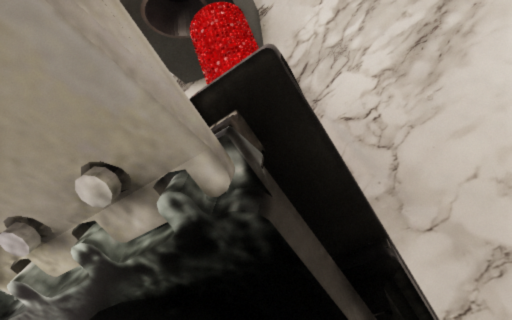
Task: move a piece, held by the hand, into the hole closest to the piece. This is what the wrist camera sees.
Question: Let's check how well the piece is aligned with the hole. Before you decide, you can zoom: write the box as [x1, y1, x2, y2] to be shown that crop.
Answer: [120, 0, 330, 210]
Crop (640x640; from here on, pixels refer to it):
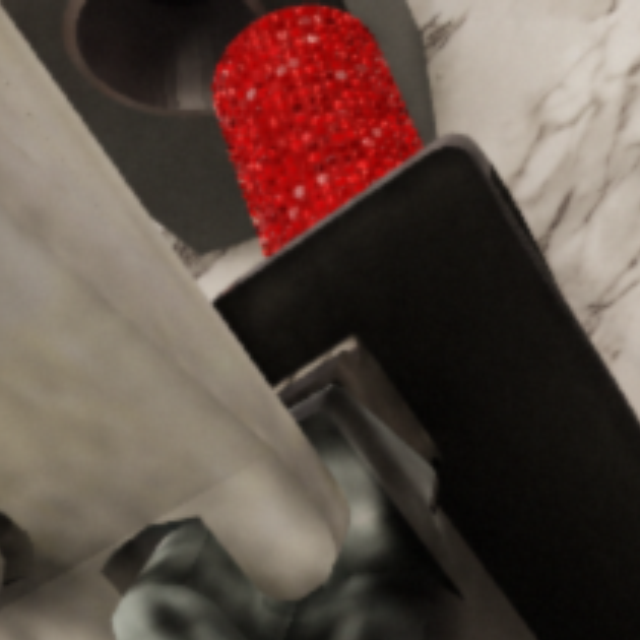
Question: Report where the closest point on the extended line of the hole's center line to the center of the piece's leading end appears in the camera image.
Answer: (177, 91)
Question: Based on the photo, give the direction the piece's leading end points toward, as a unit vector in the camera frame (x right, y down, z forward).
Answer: [-0.34, -0.90, 0.29]
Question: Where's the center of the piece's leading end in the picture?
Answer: (294, 74)
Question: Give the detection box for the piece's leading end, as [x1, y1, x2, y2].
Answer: [212, 1, 374, 137]
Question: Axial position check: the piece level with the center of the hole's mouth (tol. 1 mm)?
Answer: no
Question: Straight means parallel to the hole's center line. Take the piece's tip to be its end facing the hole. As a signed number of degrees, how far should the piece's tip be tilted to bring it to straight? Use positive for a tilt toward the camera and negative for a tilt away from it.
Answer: +6°
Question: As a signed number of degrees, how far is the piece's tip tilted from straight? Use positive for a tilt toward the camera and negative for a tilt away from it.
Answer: -6°
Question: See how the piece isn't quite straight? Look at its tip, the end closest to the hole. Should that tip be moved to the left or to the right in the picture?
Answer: Right
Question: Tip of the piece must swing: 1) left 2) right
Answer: 2
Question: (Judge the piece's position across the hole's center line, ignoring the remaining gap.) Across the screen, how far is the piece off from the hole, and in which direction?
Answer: 26.2 mm to the right
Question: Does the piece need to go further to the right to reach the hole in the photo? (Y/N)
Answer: N
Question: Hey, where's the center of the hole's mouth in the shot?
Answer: (174, 47)
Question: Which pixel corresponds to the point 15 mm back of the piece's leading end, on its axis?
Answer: (314, 126)
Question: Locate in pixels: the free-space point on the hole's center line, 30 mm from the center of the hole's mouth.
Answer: (182, 162)
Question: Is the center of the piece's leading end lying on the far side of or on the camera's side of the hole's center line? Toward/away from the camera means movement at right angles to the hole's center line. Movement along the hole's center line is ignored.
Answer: camera's side
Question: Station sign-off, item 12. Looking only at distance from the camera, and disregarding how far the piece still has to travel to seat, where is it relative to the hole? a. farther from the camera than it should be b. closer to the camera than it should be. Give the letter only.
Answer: b
